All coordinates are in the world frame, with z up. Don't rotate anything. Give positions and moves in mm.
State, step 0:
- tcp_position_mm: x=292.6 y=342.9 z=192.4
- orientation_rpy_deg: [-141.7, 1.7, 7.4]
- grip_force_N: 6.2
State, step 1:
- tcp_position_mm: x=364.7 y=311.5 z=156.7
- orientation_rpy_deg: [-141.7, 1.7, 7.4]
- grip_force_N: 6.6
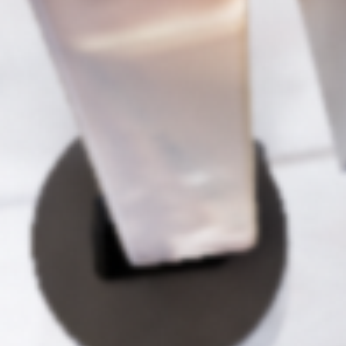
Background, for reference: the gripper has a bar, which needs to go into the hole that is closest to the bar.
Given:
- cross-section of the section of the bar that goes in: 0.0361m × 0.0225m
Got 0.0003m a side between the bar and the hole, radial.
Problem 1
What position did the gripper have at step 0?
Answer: x=292.6 y=342.9 z=192.4
